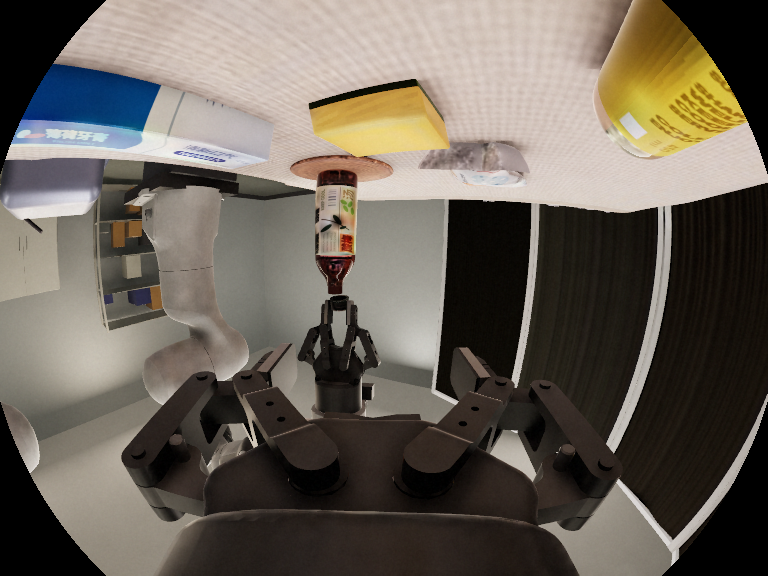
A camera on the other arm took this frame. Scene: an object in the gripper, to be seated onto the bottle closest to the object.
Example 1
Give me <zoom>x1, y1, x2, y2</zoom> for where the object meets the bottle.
<zoom>290, 250, 390, 350</zoom>
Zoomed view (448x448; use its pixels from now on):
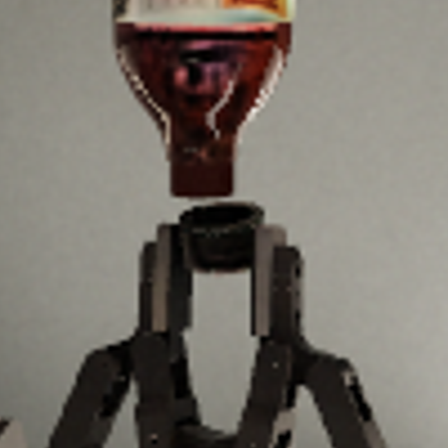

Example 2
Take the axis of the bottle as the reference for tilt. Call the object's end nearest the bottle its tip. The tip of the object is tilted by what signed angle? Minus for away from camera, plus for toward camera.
+7°

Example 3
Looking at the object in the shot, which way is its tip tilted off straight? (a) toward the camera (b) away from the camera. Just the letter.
a

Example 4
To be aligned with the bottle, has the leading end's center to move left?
yes

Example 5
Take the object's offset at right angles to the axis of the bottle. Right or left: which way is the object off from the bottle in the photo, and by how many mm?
Right, 7 mm
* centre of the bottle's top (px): [201, 193]
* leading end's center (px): [221, 214]
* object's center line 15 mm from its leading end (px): [225, 255]
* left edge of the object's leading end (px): [178, 218]
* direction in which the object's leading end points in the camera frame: [-0.04, -0.95, -0.30]
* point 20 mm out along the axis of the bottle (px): [202, 249]
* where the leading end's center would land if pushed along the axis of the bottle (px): [221, 195]
